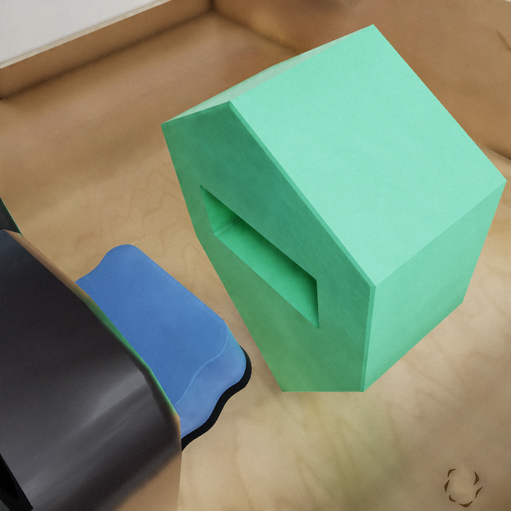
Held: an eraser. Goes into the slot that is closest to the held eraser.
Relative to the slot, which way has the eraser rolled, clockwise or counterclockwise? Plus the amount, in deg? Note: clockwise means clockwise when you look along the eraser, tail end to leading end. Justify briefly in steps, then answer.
Across its leading end, its midline runs from [148, 260] to [244, 342]
Matched to the slot, that would run from [148, 259] to [244, 342]
So it's rolled about 1° counterclockwise
So: 1 deg counterclockwise
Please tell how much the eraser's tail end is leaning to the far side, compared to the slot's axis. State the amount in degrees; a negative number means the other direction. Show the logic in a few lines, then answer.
If it were straight, the eraser would be seen about 80° from end-on
It's seen about 85° from end-on
Its tail end leans 85 - 80 = 5° to the far side, so its leading end points to the near side
So: +5
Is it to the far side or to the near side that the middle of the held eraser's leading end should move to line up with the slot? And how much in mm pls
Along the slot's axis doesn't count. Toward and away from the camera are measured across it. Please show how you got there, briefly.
Leading end at [192, 297], slot at [256, 253]
Gap along the axis ≈ 24.0 mm
Pushed straight in, it lands at [256, 253]
Its miss has a component of 0.2 px to the near side
Scale that way ≈ 1.11 px/mm
Offset = 0.2 / 1.11 = 0.2 mm
So: 0.2 mm to the far side
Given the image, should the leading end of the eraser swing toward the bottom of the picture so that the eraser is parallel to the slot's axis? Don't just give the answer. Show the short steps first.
Leading end at [192, 297]
10 mm back along its center line: [167, 322]
If it were straight, that would be at [163, 317]
The difference has a component of 6.6 px toward the bottom of the picture
At about 3.53 px/mm, that's 6.6 / 3.53 = 1.9 mm
Its tail end leans asin(1.9 / 10) = 11° that way, so its leading end points toward the top of the picture
So: Yes
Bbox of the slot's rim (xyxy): [199, 183, 319, 330]
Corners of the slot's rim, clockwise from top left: [199, 183], [317, 280], [319, 330], [213, 234]
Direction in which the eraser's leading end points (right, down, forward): [0.68, -0.69, 0.25]
